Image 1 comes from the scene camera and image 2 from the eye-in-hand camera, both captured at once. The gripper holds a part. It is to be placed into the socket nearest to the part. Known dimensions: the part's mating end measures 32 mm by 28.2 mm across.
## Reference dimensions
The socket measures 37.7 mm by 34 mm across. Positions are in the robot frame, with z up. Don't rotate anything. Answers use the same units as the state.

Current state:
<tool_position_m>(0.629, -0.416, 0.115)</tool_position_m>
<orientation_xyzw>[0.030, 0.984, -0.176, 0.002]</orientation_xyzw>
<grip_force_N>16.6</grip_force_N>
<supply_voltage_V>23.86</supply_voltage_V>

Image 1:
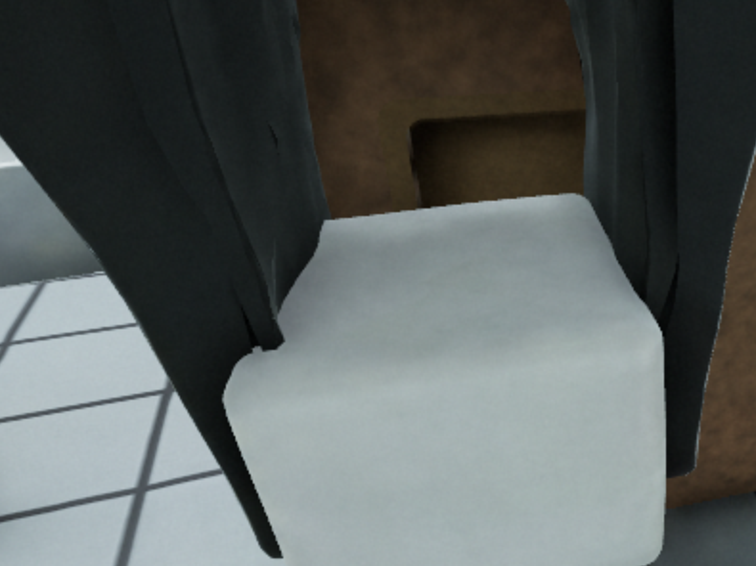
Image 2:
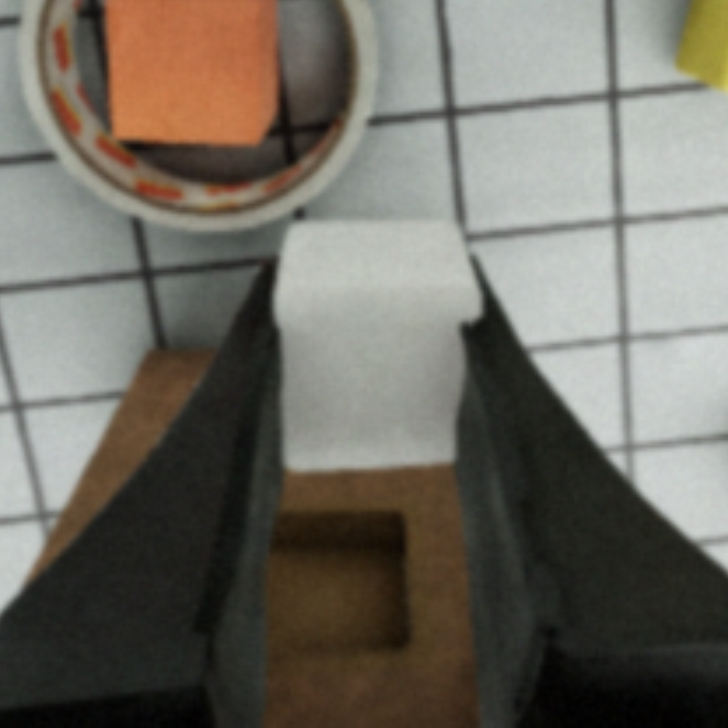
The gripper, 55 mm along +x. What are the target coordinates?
(0.684, -0.416, 0.115)
